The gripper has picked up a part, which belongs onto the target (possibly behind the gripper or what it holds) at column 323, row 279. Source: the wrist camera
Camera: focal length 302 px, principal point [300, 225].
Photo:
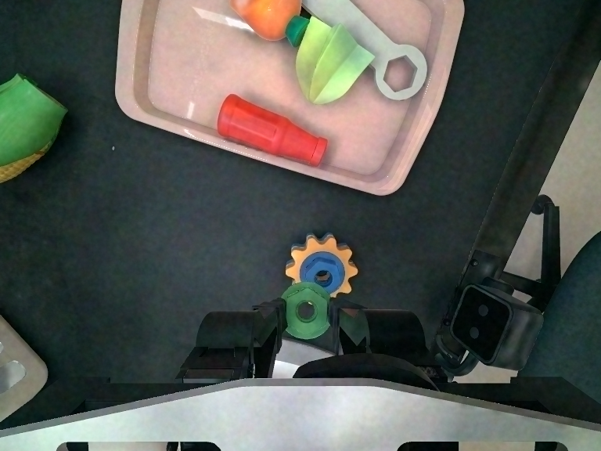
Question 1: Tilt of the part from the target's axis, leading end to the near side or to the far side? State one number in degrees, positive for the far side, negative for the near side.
21
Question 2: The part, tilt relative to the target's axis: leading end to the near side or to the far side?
far side
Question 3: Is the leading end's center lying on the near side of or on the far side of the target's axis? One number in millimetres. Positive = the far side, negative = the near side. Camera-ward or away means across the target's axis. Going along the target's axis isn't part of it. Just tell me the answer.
6.6
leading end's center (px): [306, 309]
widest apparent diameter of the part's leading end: 57 px
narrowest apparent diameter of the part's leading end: 55 px
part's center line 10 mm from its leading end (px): [306, 310]
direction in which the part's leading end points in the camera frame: [-0.01, 0.20, 0.98]
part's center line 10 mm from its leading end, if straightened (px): [306, 317]
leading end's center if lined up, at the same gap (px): [327, 296]
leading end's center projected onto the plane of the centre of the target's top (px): [304, 290]
